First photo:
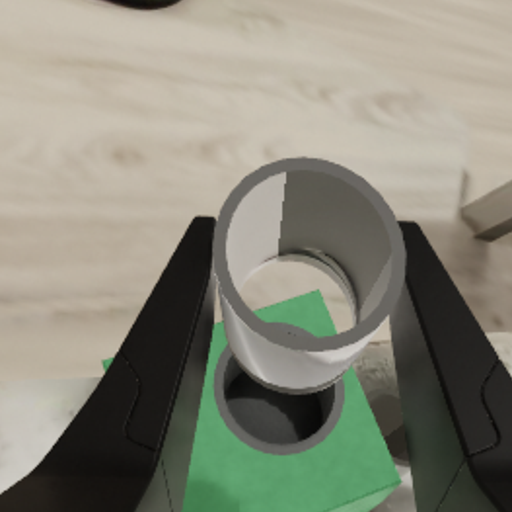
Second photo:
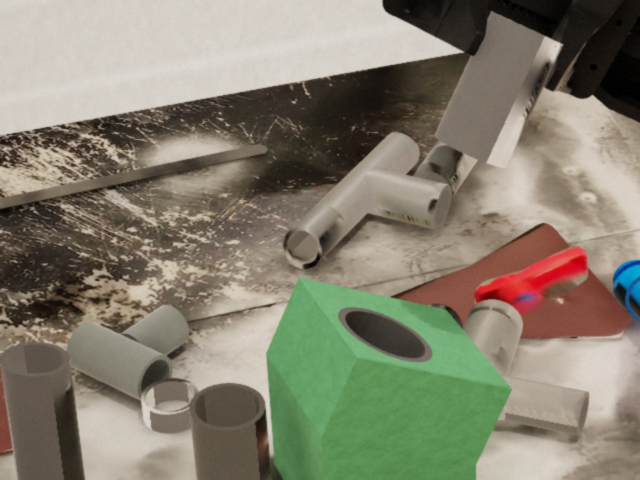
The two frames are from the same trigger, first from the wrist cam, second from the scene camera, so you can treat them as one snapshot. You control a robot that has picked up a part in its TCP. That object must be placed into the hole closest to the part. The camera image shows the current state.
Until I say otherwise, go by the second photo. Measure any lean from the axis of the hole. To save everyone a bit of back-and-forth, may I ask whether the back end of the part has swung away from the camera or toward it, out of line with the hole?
Away
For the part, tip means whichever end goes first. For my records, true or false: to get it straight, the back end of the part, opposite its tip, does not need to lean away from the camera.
True
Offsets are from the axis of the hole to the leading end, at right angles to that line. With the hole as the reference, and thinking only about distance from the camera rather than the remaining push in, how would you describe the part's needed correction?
Closer to the camera
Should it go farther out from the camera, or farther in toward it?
Farther in toward the camera, 11.1 mm.
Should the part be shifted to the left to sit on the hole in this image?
Yes
